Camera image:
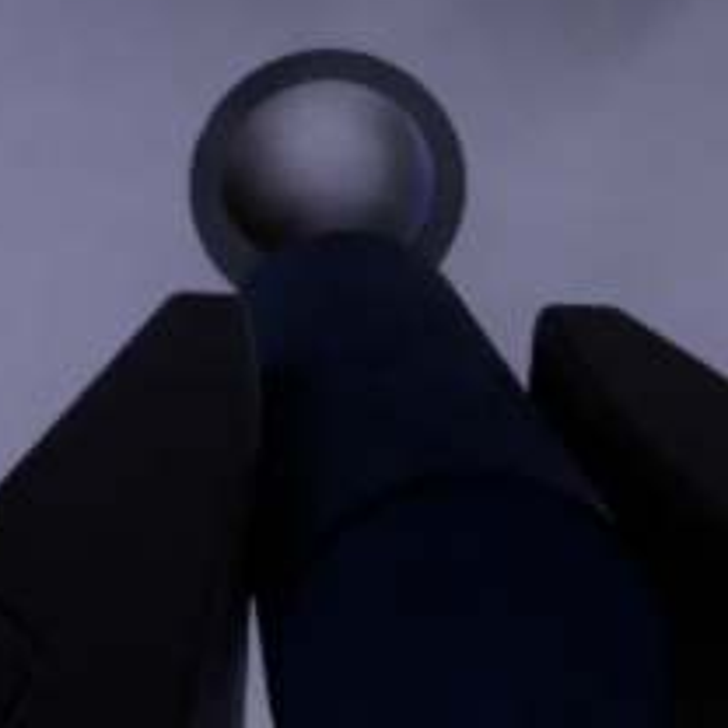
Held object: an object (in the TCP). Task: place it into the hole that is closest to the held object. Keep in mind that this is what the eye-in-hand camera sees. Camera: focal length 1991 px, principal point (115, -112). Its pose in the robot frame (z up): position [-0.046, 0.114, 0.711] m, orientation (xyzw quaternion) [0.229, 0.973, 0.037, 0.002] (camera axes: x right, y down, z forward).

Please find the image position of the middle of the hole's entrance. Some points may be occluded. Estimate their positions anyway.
(328, 186)
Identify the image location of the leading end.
(345, 354)
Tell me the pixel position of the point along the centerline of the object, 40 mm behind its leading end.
(439, 589)
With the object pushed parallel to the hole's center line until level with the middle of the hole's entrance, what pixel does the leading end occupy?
(293, 229)
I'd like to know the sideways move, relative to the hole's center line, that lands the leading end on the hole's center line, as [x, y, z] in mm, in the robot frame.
[-4.0, -1.9, 0.0]
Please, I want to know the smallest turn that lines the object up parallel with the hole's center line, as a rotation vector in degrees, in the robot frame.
[-3, 0, 0]
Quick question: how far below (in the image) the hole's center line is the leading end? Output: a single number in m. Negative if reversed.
0.0035
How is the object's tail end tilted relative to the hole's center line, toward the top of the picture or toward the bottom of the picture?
Up
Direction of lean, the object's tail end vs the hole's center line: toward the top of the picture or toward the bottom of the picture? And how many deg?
Up, 3°
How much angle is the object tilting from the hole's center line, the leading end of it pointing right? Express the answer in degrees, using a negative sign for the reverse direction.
1
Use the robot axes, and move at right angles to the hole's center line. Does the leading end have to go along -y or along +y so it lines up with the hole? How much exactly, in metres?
-y, 0.0019 m
